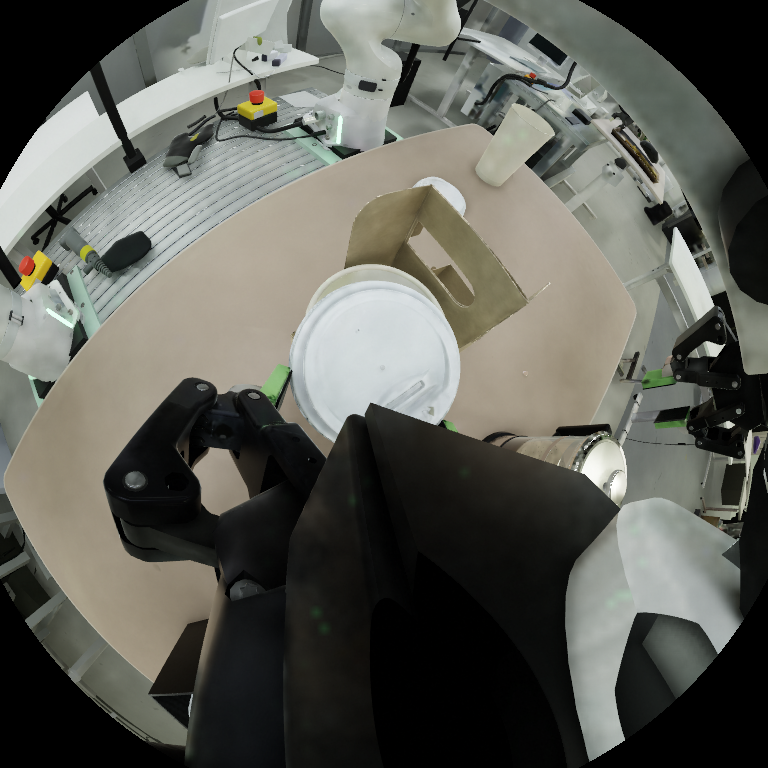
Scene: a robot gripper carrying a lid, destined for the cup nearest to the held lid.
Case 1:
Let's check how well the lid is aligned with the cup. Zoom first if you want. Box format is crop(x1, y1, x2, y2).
crop(90, 210, 520, 640)
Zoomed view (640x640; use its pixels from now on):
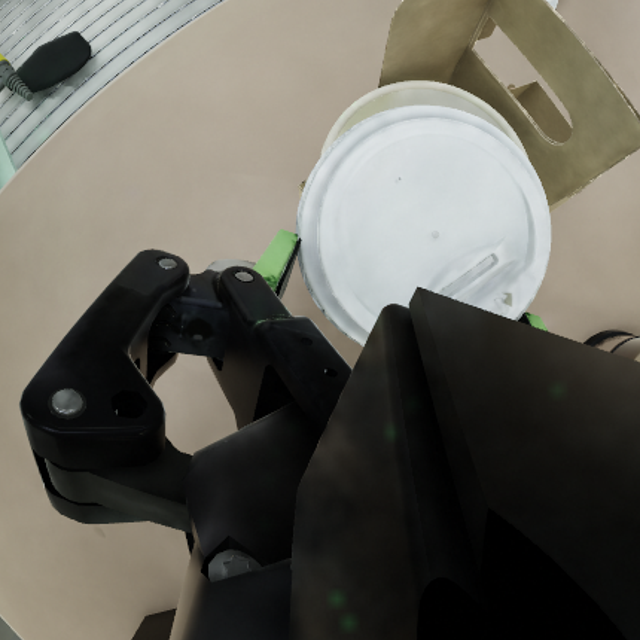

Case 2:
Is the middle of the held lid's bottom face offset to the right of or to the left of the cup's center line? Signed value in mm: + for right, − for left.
-4.4

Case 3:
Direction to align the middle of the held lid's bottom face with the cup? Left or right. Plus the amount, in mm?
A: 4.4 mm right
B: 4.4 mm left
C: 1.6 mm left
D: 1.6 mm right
A

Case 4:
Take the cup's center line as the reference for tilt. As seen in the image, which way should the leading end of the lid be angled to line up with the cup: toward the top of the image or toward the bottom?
bottom

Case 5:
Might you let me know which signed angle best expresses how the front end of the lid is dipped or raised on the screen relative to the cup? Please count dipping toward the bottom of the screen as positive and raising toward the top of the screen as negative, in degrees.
-12°

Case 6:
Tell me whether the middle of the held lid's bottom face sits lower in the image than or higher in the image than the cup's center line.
lower

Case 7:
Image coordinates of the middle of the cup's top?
(434, 178)

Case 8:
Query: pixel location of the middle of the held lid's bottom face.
(428, 234)

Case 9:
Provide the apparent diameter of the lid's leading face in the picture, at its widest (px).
255

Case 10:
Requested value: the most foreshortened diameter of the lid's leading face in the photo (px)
250

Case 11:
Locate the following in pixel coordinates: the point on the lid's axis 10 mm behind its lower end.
(434, 234)

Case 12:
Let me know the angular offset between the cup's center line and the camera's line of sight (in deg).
23

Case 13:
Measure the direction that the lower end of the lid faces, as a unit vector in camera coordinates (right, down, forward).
[-0.23, -0.06, 0.97]

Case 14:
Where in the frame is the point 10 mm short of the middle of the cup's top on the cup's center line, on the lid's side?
(440, 169)

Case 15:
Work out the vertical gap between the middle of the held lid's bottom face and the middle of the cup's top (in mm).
10.1

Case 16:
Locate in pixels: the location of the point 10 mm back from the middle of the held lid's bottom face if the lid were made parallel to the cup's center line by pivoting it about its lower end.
(435, 227)

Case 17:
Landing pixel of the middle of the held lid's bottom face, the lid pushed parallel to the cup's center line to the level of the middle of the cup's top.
(422, 239)

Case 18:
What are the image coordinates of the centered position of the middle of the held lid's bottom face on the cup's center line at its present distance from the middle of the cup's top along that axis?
(440, 169)
